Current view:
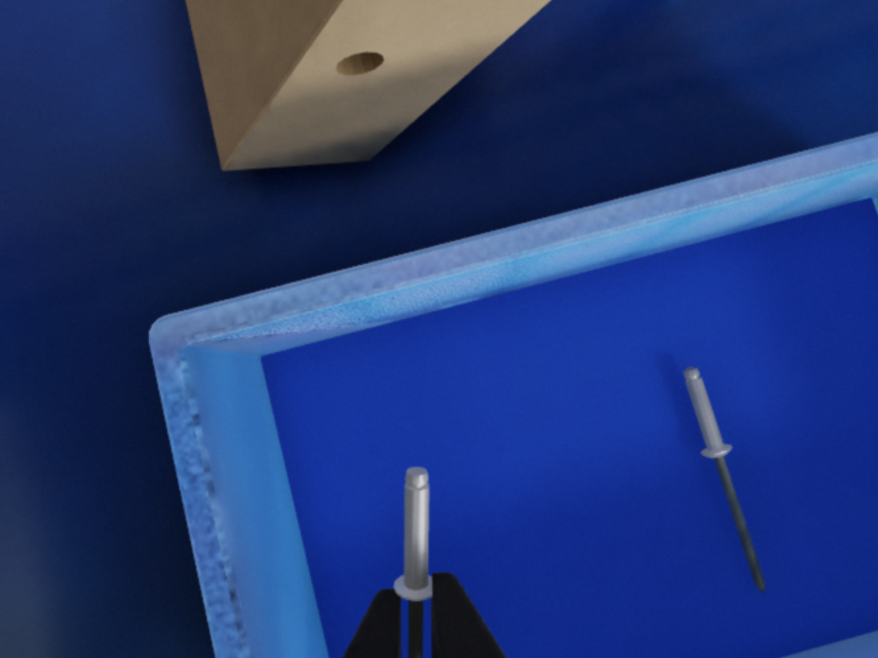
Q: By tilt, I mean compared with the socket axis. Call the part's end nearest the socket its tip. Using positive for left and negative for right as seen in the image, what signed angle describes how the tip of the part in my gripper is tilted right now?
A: -13°

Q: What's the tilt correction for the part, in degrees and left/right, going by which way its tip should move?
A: 13° left

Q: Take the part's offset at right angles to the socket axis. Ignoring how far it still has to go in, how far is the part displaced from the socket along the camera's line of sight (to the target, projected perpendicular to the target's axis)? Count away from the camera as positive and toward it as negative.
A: -8 mm

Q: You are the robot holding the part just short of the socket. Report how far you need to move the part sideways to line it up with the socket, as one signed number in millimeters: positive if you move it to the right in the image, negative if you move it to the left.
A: +5 mm

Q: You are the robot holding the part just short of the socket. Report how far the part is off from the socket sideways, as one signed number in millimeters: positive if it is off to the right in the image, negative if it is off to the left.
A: -5 mm

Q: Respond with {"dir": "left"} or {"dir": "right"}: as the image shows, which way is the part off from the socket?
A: {"dir": "left"}

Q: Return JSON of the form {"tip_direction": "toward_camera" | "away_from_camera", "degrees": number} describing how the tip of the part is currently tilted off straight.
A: {"tip_direction": "toward_camera", "degrees": 19}

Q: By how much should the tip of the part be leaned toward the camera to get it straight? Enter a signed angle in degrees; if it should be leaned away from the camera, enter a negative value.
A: -19°
